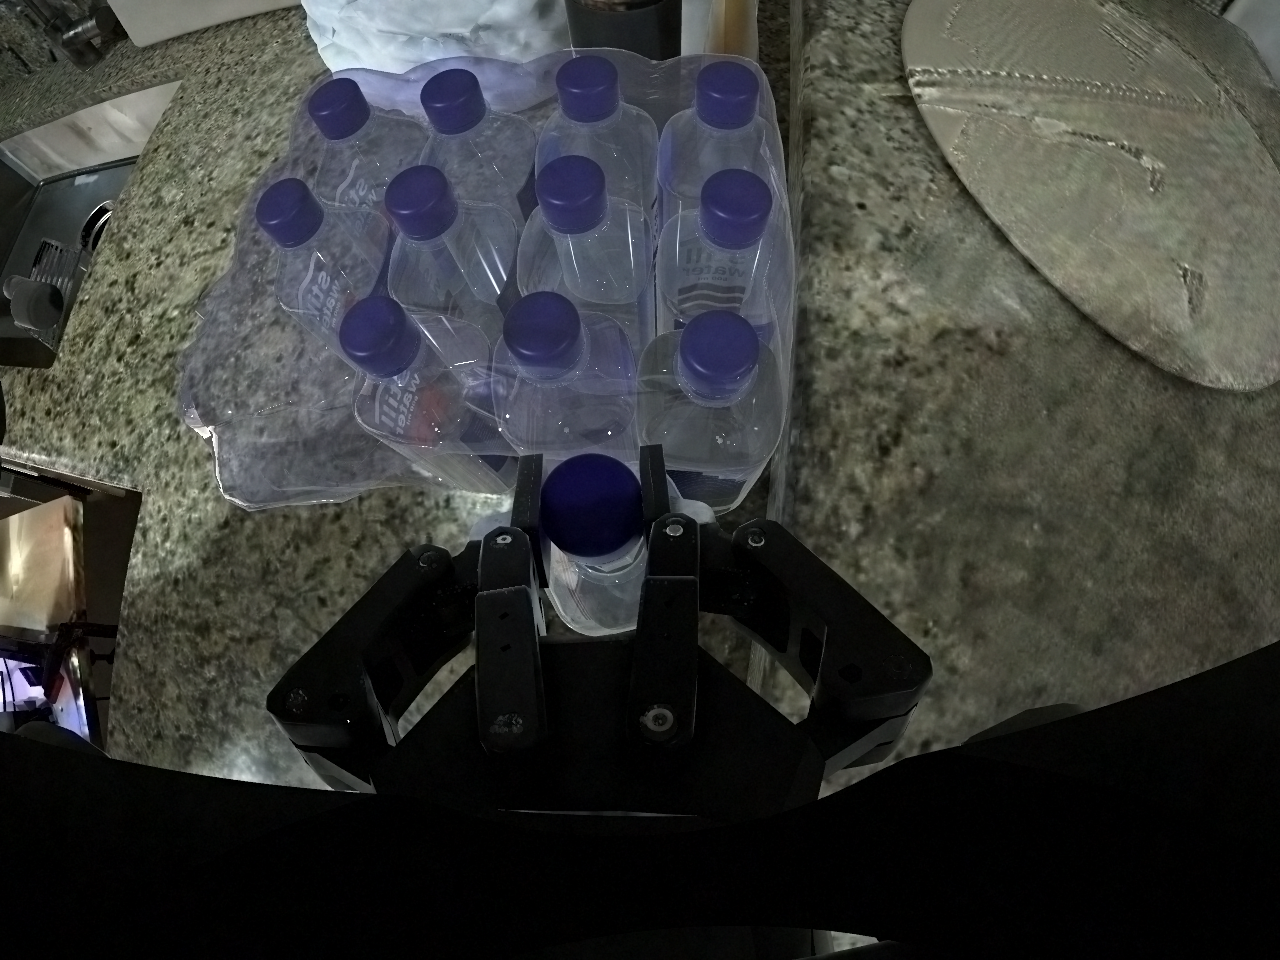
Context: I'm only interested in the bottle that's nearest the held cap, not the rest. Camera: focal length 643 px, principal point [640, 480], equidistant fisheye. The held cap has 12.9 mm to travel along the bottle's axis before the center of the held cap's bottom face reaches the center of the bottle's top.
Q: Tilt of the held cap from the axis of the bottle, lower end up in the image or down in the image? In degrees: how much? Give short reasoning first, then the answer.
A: Lower end at [597, 517]
20 mm back along its center line: [589, 501]
If it were straight, that would be at [590, 506]
The difference has a component of 4.7 px up in the image
At about 3.69 px/mm, that's 4.7 / 3.69 = 1.3 mm
Its top leans asin(1.3 / 20) = 4° that way, so its lower end points down in the image
=> Down, 4°

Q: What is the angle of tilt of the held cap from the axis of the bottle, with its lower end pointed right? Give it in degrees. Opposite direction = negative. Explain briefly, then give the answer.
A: Lower end at [597, 517]
20 mm back along its center line: [589, 501]
If it were straight, that would be at [590, 506]
The difference has a component of 0.8 px left
At about 3.72 px/mm, that's 0.8 / 3.72 = 0.2 mm
Its top leans asin(0.2 / 20) = 1° that way, so its lower end points right
=> 1

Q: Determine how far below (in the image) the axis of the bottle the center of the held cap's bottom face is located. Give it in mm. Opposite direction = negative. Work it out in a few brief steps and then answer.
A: Lower end at [597, 517], bottle at [603, 530]
Gap along the axis ≈ 12.9 mm
Pushed straight on, it lands at [601, 523]
Its miss has a component of 7.0 px up in the image
Scale that way ≈ 3.13 px/mm
Offset = 7.0 / 3.13 = 2.2 mm
=> -2.2

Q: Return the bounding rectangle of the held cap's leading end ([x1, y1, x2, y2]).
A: [549, 470, 646, 566]

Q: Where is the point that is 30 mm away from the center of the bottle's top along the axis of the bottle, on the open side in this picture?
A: [594, 516]

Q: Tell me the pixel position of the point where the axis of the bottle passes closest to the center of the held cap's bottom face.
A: [600, 524]

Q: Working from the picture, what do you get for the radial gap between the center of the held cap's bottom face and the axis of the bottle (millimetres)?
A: 2.4 mm
